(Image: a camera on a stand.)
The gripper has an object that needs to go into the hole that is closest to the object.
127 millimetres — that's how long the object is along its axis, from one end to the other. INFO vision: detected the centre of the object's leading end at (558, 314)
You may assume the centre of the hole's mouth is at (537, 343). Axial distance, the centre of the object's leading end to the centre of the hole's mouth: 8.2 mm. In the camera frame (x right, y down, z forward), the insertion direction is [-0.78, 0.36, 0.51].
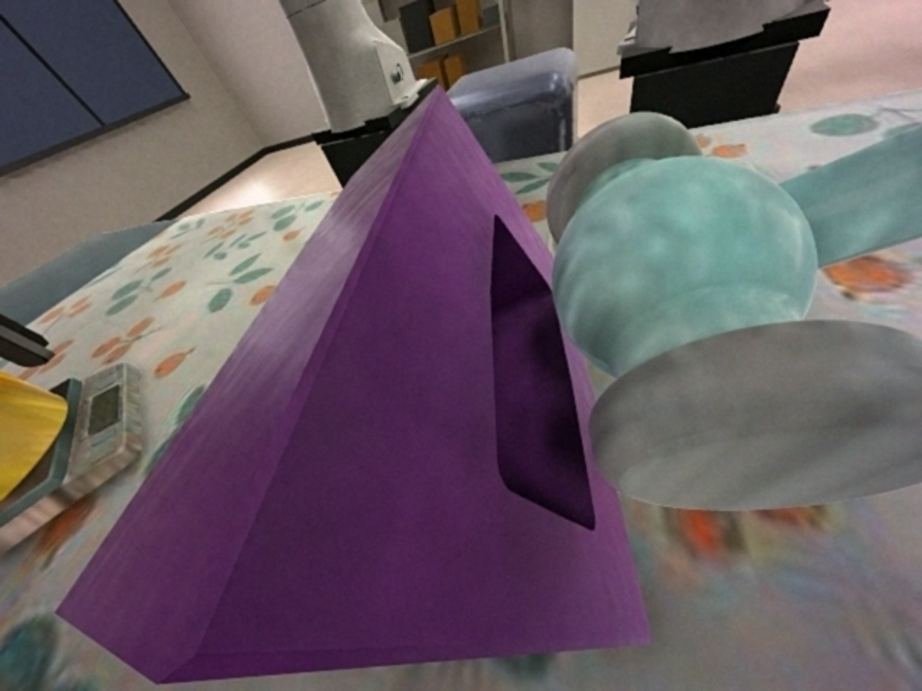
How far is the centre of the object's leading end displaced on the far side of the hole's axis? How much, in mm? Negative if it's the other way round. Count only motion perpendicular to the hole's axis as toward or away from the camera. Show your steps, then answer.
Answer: Leading end at (558, 314), hole at (537, 343)
Gap along the axis ≈ 8.2 mm
Pushed straight in, it lands at (524, 329)
Its miss has a component of 5.7 px towards the camera
Scale that way ≈ 1.42 px/mm
Offset = 5.7 / 1.42 = 4.0 mm
Final answer: -4.0
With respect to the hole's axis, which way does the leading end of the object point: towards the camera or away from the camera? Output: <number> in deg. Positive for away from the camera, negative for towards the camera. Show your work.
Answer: Leading end at (558, 314)
30 mm back along its center line: (734, 250)
If it were straight, that would be at (732, 237)
The difference has a component of 3.0 px away from the camera
At about 1.72 px/mm, that's 3.0 / 1.72 = 1.7 mm
Its rear end leans asin(1.7 / 30) = 3° that way, so its leading end points towards the camera
Final answer: -3
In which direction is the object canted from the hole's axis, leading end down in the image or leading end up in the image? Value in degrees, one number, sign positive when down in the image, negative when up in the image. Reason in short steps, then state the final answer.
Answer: Leading end at (558, 314)
30 mm back along its center line: (734, 250)
If it were straight, that would be at (732, 237)
The difference has a component of 12.9 px down in the image
At about 6.08 px/mm, that's 12.9 / 6.08 = 2.1 mm
Its rear end leans asin(2.1 / 30) = 4° that way, so its leading end points up in the image
Final answer: -4
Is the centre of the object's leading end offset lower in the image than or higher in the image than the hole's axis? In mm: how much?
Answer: 4.1 mm higher
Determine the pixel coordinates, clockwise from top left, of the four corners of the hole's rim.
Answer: (490, 205), (554, 292), (601, 536), (489, 481)
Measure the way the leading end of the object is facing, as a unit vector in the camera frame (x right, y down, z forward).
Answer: [-0.83, 0.31, 0.46]
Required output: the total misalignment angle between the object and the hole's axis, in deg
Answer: 5
